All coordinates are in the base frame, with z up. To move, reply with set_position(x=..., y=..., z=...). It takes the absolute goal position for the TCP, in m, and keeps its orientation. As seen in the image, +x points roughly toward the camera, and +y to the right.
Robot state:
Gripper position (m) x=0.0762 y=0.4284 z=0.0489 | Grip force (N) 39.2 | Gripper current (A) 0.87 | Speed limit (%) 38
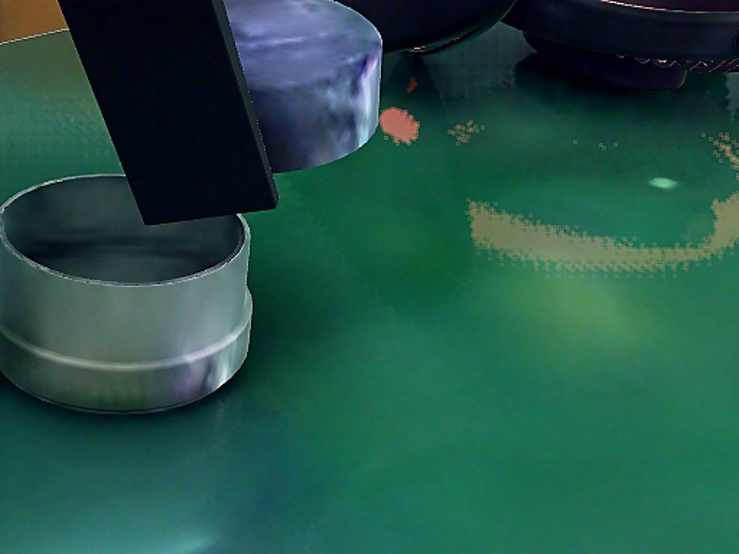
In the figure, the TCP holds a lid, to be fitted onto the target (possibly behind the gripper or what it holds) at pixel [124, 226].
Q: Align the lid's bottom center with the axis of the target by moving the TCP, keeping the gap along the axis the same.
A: set_position(x=0.0958, y=0.4007, z=0.0489)
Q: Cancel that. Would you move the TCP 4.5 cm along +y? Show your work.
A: Now at x=0.0762 y=0.4284 z=0.0489
Move by x=0.0000 y=0.0450 z=0.0000
x: 0.0762 + 0.0000 = 0.0762
y: 0.4284 + 0.0450 = 0.4734
z: 0.0489 + 0.0000 = 0.0489
Answer: set_position(x=0.0762, y=0.4734, z=0.0489)
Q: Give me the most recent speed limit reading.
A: 38%
